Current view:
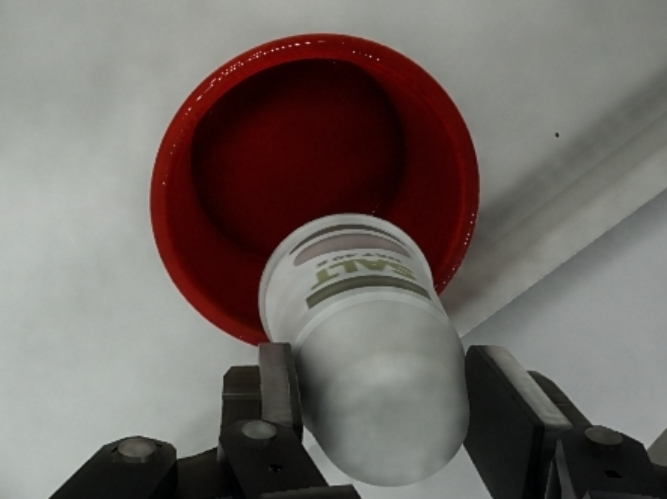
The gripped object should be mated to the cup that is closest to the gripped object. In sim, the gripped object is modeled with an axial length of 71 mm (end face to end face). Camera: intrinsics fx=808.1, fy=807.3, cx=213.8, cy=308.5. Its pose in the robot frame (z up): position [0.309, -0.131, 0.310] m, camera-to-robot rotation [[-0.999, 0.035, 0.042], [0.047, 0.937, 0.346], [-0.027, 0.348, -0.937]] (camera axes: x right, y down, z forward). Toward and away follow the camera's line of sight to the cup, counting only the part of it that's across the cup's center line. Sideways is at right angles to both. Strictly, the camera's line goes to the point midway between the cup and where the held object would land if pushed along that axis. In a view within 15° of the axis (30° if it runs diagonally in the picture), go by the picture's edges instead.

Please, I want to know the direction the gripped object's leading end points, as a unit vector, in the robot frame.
[0.01, -0.01, -1.00]
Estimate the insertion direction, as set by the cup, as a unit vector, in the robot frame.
[0.00, 0.00, -1.00]
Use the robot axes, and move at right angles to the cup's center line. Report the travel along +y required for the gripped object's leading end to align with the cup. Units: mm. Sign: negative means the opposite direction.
-20.3
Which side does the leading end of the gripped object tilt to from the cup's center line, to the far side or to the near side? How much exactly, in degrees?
1° to the near side
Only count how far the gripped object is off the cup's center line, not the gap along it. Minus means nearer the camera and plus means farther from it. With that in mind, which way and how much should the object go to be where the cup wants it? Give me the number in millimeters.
-21.3 mm
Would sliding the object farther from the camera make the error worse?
Yes
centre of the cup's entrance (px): (312, 205)
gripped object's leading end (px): (344, 296)
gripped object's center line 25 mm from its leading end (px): (358, 333)
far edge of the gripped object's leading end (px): (372, 369)
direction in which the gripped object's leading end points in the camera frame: [0.02, -0.36, 0.93]
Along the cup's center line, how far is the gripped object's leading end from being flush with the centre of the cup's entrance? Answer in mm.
Can't tell exactly when looking along the axis: probably 16 to 39 mm. A side view would help.
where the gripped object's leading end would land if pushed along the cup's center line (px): (336, 273)
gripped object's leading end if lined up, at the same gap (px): (319, 222)
